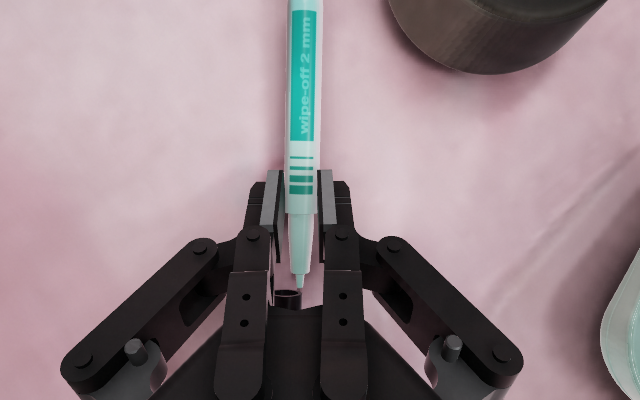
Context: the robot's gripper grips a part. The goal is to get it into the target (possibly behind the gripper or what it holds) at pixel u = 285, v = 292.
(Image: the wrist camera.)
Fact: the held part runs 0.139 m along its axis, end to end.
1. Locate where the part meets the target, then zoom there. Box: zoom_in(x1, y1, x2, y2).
zoom_in(250, 220, 350, 320)
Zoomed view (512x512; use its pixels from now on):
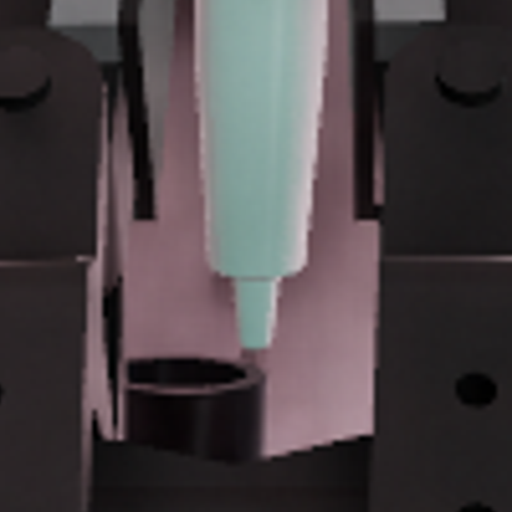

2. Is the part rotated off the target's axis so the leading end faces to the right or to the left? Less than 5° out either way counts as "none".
none

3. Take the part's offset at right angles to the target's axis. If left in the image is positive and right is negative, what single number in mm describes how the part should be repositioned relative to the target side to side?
+6.8 mm

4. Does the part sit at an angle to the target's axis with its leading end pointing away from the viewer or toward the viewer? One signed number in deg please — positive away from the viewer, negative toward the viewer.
6

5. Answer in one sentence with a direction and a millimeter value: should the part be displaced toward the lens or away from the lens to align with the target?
It should be displaced 4.7 mm toward the lens.

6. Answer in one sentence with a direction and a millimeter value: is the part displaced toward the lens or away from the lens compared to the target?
It is displaced 4.7 mm away from the lens.
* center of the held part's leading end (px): [254, 347]
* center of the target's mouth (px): [180, 372]
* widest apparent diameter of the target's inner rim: 133 px
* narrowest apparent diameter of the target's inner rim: 30 px
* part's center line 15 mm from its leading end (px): [257, 191]
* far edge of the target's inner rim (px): [182, 358]
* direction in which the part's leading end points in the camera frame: [-0.02, 0.99, 0.11]
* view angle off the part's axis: 72°
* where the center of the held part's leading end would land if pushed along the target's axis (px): [254, 363]
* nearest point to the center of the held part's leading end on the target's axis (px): [181, 357]
